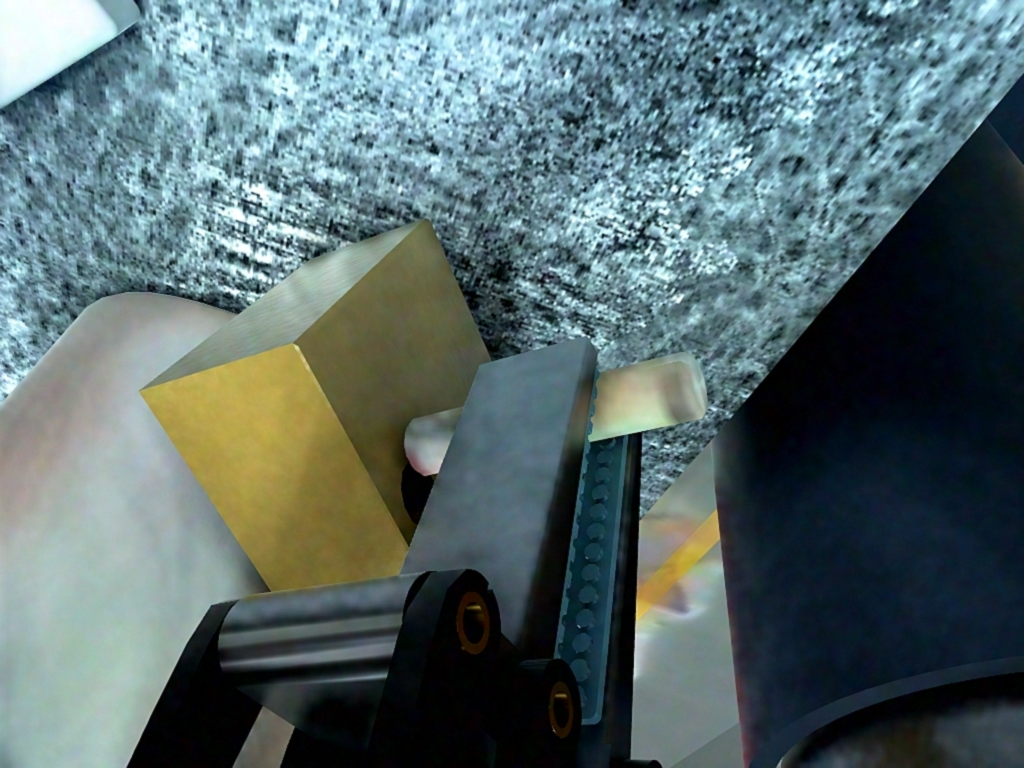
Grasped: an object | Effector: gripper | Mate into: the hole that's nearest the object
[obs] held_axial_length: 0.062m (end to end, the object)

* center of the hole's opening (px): [419, 493]
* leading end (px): [418, 447]
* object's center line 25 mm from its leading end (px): [519, 424]
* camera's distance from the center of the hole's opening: 16.5 cm
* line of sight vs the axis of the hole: 60.5 deg
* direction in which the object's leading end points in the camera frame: [-0.87, 0.22, 0.45]
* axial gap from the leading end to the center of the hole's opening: 0.20 cm
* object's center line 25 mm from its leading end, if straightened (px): [524, 423]
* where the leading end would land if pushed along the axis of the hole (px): [410, 449]

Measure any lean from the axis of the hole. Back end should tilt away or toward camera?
away

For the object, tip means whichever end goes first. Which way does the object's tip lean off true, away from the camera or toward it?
Away

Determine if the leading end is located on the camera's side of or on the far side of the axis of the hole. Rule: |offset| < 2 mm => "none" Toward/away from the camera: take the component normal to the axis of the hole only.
none

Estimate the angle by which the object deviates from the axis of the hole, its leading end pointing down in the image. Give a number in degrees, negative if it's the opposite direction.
-0.4
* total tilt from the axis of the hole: 5.8 deg
